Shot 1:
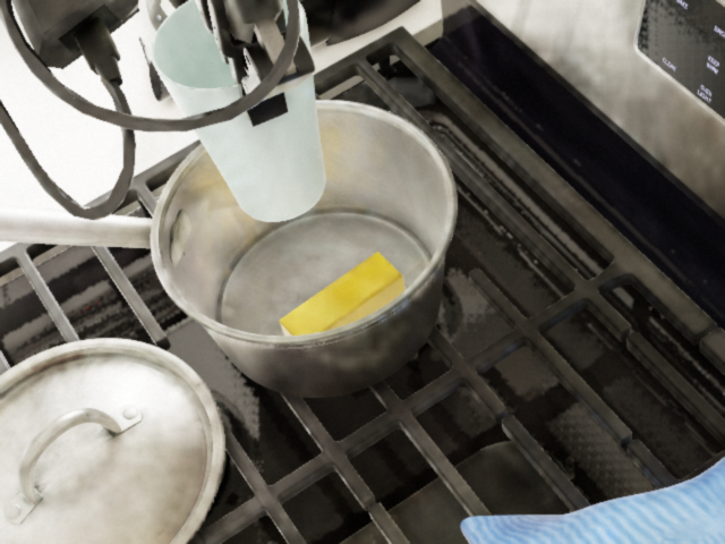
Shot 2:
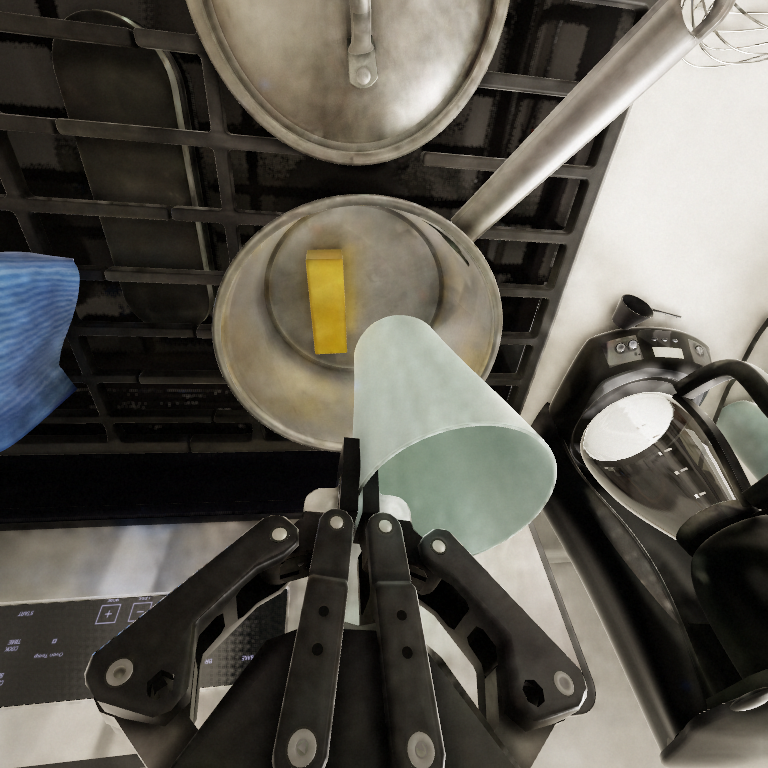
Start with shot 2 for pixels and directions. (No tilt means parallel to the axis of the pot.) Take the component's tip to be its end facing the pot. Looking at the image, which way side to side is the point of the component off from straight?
Left

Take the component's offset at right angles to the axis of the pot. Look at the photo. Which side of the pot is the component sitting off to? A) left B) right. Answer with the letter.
B

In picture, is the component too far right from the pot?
Yes

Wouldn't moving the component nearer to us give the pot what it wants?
Yes
